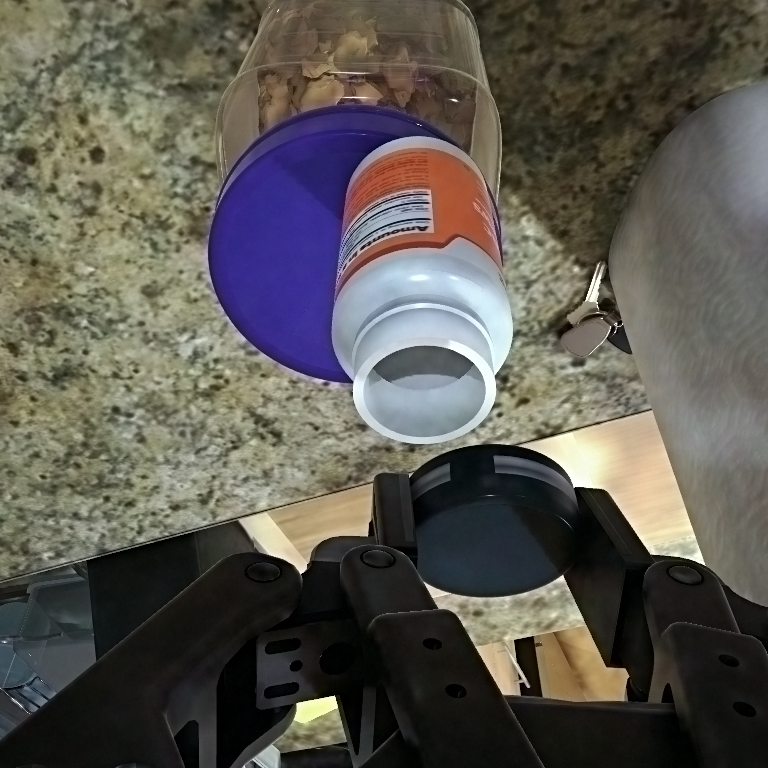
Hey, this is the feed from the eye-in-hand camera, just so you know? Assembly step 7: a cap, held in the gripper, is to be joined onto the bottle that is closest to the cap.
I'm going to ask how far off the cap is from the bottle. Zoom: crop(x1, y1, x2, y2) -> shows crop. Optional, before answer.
crop(240, 250, 610, 620)
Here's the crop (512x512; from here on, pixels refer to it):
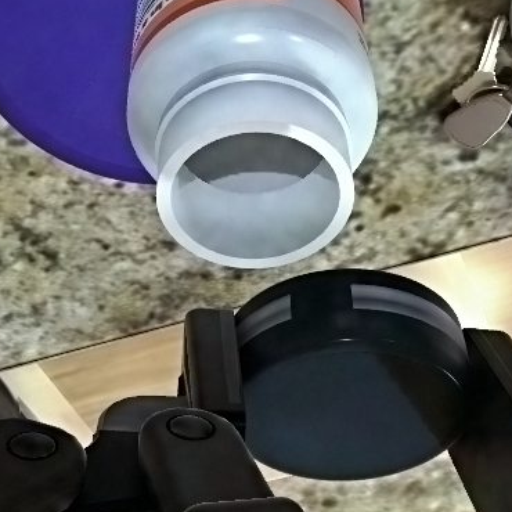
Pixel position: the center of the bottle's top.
(255, 199)
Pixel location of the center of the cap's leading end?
(341, 346)
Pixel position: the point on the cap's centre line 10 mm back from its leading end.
(346, 397)
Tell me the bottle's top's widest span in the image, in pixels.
200 px
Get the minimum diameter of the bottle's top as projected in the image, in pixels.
147 px
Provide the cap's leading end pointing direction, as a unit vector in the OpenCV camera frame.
[0.02, -0.69, 0.72]
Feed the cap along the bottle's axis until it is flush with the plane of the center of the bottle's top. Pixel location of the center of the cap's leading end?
(326, 216)
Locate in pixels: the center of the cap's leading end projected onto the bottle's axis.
(259, 328)
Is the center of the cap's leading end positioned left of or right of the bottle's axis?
Right
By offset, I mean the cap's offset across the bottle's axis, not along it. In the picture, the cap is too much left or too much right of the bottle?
Too much right
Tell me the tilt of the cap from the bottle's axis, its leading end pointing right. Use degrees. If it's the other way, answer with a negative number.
0
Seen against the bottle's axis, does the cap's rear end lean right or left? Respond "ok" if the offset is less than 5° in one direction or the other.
ok
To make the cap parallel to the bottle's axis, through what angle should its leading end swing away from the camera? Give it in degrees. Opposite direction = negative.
+3
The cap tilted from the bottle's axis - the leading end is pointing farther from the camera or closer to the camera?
Closer
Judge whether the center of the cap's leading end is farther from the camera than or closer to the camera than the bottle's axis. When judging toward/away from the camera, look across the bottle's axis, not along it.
Farther
